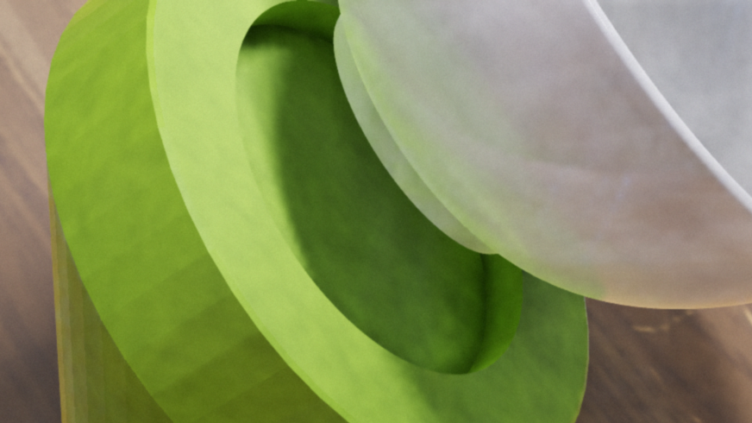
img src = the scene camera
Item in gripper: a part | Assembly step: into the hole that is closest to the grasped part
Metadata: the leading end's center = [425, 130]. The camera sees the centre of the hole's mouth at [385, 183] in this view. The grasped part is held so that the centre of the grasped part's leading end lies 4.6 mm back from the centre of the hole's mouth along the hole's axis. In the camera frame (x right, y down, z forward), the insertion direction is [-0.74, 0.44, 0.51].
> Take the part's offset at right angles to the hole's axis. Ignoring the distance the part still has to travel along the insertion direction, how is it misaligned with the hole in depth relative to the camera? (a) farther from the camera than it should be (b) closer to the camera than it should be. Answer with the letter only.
a
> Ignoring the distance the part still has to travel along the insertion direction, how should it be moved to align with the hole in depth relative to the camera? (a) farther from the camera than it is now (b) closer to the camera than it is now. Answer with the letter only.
b
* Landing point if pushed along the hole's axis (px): [409, 140]
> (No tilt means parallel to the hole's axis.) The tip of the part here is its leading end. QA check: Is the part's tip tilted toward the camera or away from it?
The tip is tilted 8° toward the camera.
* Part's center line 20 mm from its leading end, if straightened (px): [499, 83]
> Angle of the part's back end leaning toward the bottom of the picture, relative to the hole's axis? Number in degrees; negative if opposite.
-1
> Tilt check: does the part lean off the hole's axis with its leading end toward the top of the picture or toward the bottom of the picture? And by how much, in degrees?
1° down
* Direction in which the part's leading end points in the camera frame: [-0.78, 0.50, 0.38]
